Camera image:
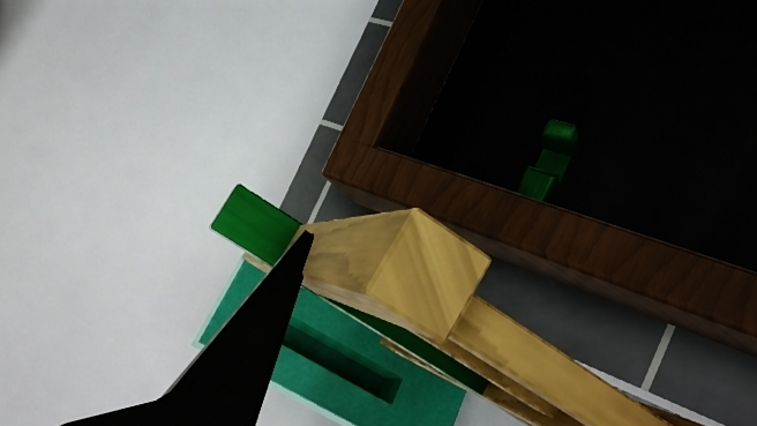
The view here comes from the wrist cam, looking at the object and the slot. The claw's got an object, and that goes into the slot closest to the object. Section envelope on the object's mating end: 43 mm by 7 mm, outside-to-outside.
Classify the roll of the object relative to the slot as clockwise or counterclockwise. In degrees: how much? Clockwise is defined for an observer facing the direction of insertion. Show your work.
Across its leading end, its midline runs from (325, 309) to (341, 282)
Matched to the slot, that would run from (325, 309) to (341, 281)
So it's rolled about 1° clockwise
So: clockwise, 1°

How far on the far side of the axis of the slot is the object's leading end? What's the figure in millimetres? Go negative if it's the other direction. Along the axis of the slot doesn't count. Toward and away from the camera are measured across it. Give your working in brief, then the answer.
Leading end at (333, 295), slot at (328, 353)
Gap along the axis ≈ 25.4 mm
Pushed straight in, it lands at (300, 308)
Its miss has a component of 17.1 px to the near side
Scale that way ≈ 3.66 px/mm
Offset = 17.1 / 3.66 = 4.7 mm
So: -4.7

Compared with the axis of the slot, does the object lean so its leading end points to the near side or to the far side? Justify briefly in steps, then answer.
Leading end at (333, 295)
50 mm back along its center line: (419, 326)
If it were straight, that would be at (451, 250)
The difference has a component of 45.1 px to the near side
At about 6.12 px/mm, that's 45.1 / 6.12 = 7.4 mm
Its back end leans asin(7.4 / 50) = 9° that way, so its leading end points to the far side
So: far side
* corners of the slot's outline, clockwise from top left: (262, 299), (403, 378), (391, 405), (248, 326)
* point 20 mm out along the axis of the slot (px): (357, 349)
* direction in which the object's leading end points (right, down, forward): [-0.25, -0.01, 0.97]
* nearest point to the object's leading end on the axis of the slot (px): (366, 348)
